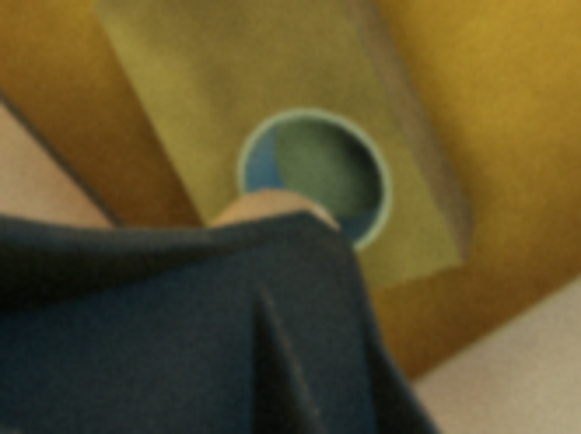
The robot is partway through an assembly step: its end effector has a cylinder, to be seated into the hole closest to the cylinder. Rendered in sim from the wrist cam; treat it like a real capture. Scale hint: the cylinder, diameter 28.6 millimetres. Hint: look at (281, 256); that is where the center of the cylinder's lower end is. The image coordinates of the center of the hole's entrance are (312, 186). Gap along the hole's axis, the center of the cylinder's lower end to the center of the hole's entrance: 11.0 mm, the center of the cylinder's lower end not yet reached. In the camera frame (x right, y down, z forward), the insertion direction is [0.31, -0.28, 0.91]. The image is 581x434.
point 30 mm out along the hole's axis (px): (260, 251)
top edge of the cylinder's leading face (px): (281, 189)

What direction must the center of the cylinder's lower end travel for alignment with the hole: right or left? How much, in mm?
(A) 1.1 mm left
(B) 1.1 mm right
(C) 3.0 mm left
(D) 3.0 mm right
D

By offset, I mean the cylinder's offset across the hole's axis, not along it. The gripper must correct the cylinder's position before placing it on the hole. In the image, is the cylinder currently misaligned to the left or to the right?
To the left
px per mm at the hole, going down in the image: 4.4
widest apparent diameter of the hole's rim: 146 px
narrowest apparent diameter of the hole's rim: 128 px

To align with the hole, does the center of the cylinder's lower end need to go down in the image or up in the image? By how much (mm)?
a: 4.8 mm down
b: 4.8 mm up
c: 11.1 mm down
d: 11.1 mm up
d
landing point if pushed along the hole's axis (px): (298, 232)
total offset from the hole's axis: 11.5 mm
